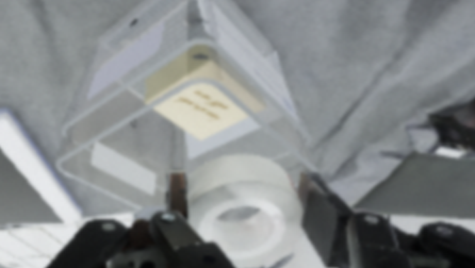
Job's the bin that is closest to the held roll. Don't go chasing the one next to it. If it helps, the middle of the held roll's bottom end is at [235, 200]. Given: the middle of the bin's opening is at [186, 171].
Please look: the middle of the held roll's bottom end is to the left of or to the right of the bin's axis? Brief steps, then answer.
Leading end at [235, 200], bin at [186, 171]
Gap along the axis ≈ 18.9 mm
Pushed straight in, it lands at [232, 166]
Its miss has a component of 45.8 px to the right
Scale that way ≈ 2.02 px/mm
Offset = 45.8 / 2.02 = 22.7 mm
Answer: right

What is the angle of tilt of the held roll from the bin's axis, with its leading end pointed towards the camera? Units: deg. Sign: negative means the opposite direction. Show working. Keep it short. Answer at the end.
If it were straight, the held roll would be seen about 64° from end-on
It's seen about 42° from end-on
Its tail end leans 64 - 42 = 22° nearer to the camera, so its leading end points further from the camera
Answer: -22
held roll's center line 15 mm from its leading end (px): [240, 223]
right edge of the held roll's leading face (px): [293, 195]
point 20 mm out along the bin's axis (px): [187, 207]
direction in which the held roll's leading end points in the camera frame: [0.01, -0.60, 0.80]
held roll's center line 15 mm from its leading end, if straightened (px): [237, 230]
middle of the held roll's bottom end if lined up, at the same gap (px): [187, 205]
